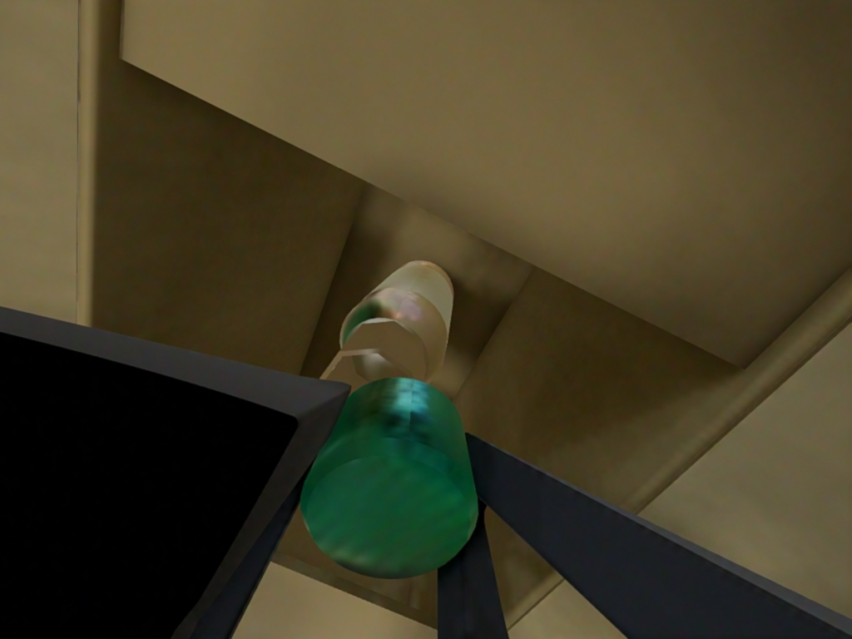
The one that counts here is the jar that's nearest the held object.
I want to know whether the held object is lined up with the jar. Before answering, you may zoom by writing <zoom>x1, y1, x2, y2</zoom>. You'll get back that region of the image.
<zoom>280, 300, 580, 600</zoom>
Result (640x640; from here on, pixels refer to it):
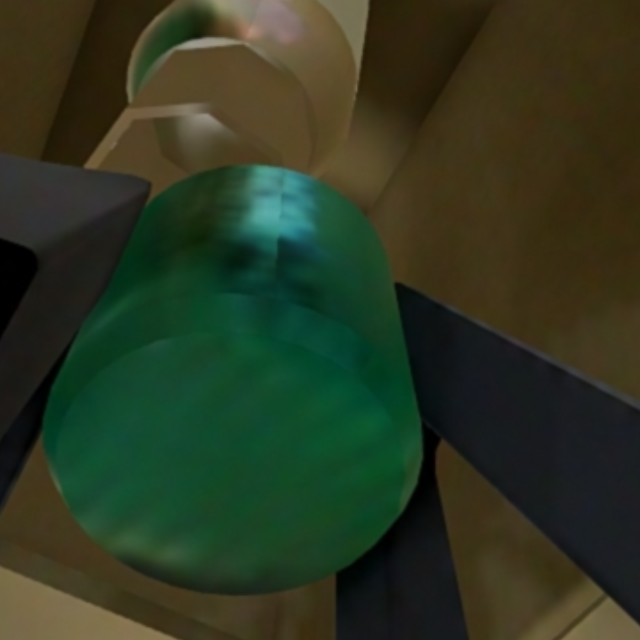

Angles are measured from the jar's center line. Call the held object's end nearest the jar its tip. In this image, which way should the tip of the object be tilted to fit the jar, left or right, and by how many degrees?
Right, 5.5 degrees

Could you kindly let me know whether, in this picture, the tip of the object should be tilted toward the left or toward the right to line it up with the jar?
The tip should be tilted toward the right.

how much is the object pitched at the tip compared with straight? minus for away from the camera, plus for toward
-5.5°

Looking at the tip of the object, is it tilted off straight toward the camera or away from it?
Away

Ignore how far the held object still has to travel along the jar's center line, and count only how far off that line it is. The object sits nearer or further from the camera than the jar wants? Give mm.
Further, 3.3 mm.

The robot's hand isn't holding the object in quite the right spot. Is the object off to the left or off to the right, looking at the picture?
It's off to the right.

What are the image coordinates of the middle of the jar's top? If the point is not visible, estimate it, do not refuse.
[188, 197]

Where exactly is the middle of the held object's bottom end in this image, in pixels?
[255, 288]

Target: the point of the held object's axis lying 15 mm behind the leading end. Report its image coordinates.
[244, 396]

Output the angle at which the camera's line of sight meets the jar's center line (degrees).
37.6°

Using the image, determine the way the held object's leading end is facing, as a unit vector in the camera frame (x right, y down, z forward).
[-0.02, -0.29, 0.96]

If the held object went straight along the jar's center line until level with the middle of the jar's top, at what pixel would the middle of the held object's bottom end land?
[265, 248]

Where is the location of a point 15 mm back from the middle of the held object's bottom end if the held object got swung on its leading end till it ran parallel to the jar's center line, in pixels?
[224, 402]
